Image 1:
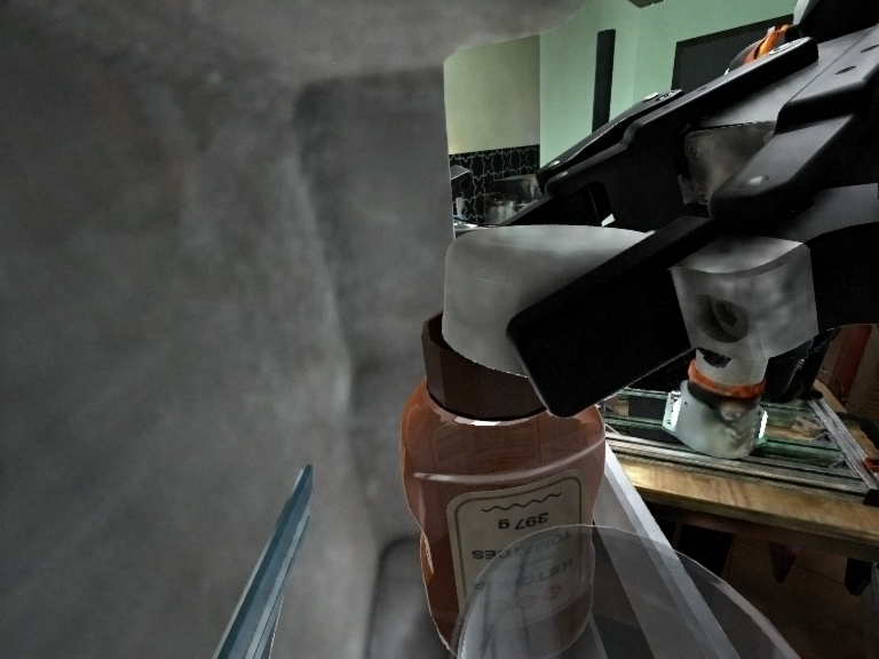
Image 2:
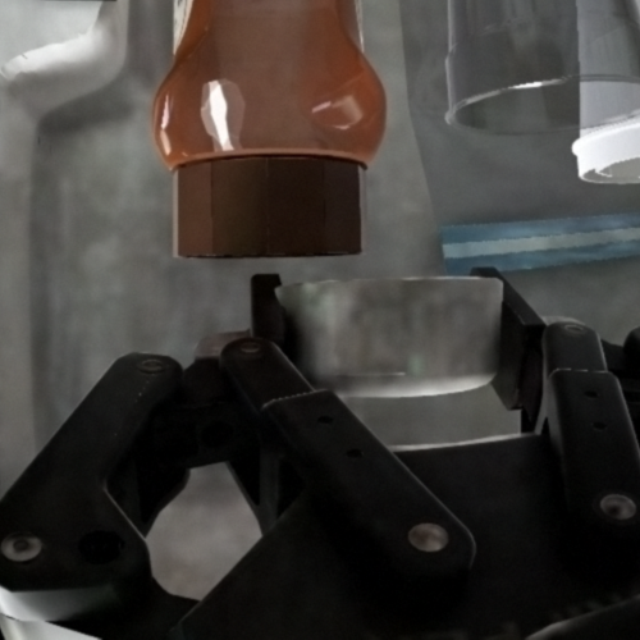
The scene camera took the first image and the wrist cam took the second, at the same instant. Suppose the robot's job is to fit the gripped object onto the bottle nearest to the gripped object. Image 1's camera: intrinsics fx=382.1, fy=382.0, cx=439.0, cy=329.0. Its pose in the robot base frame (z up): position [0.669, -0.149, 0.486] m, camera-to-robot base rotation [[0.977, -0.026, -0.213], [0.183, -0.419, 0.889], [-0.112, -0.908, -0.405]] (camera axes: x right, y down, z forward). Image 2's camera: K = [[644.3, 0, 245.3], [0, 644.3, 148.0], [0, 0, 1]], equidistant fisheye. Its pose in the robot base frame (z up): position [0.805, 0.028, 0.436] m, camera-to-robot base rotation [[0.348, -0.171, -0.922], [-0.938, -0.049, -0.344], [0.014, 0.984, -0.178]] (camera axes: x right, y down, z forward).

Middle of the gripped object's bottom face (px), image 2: (388, 286)
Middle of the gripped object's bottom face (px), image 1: (546, 330)
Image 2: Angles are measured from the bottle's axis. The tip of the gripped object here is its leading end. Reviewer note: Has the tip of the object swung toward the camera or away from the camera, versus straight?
The tip has swung 6° away from the camera.
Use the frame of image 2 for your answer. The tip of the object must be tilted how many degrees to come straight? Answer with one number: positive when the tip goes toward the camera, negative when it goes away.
+6°
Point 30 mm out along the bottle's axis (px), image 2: (271, 378)
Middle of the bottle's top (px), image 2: (269, 256)
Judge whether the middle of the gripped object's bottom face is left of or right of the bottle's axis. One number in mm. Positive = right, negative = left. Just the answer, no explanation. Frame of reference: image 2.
28
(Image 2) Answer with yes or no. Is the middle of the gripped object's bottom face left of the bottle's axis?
No
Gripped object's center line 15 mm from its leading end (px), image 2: (389, 349)
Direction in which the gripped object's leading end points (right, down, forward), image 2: [0.01, -0.96, 0.27]
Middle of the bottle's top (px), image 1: (492, 322)
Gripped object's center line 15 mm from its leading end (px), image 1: (551, 273)
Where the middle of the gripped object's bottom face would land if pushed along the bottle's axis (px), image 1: (546, 357)
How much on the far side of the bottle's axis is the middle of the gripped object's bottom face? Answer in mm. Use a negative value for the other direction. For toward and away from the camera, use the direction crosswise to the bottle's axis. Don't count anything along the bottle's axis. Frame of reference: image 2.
-3
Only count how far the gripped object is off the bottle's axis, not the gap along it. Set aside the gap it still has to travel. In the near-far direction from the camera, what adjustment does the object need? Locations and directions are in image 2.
Move it farther from the camera.
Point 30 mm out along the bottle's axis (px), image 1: (486, 231)
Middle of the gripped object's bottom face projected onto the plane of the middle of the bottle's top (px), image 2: (387, 253)
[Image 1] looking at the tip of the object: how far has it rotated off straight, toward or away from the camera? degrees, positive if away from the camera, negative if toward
-3°
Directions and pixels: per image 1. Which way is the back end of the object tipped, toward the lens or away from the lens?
Away from the lens
